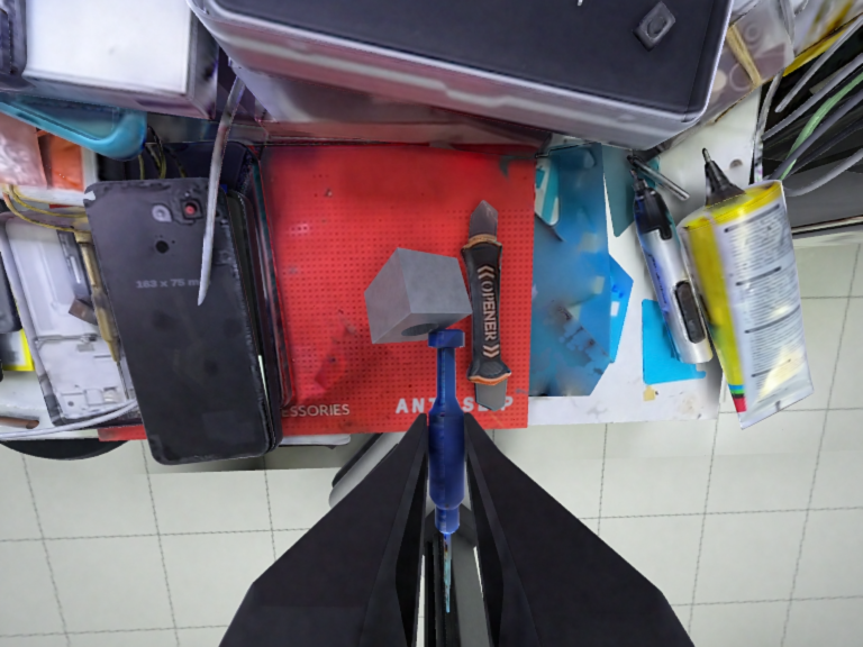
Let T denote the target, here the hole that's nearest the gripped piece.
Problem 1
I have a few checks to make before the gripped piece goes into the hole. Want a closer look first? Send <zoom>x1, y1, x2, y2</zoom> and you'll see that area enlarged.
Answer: <zoom>350, 280, 540, 470</zoom>
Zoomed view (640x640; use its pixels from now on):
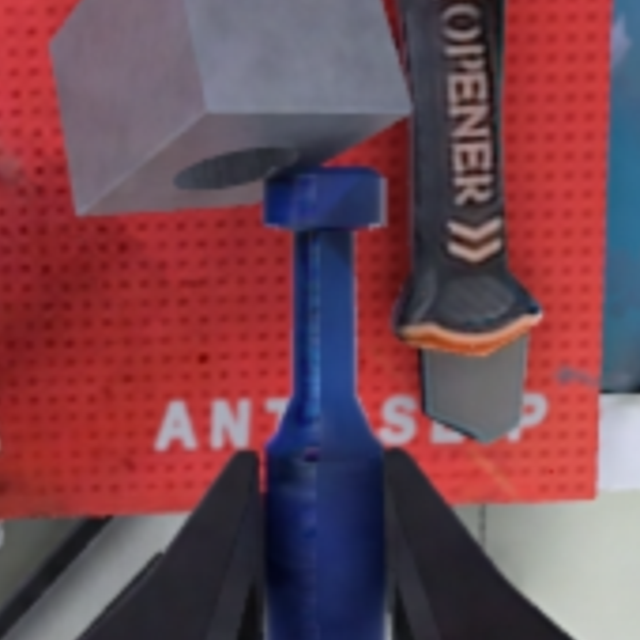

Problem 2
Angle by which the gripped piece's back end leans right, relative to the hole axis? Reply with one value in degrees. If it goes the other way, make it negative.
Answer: -13.1

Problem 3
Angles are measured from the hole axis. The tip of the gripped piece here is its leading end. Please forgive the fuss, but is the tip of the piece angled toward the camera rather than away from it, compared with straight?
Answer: Yes

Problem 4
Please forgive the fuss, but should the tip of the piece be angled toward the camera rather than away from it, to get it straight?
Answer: No

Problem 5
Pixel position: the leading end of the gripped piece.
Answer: x=323, y=168

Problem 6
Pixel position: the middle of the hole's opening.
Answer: x=236, y=169

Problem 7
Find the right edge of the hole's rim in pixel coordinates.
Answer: x=298, y=155

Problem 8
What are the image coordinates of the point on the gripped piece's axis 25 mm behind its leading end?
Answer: x=324, y=357

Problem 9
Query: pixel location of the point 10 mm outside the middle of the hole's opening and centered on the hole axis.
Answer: x=251, y=241

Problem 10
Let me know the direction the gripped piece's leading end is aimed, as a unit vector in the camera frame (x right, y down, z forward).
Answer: [0.00, -1.00, 0.09]

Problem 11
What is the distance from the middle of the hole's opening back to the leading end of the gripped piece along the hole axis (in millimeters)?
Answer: 2

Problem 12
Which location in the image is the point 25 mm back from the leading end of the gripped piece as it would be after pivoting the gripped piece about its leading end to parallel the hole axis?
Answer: x=369, y=354

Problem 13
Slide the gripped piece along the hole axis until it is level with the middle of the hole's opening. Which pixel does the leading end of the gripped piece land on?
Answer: x=319, y=153
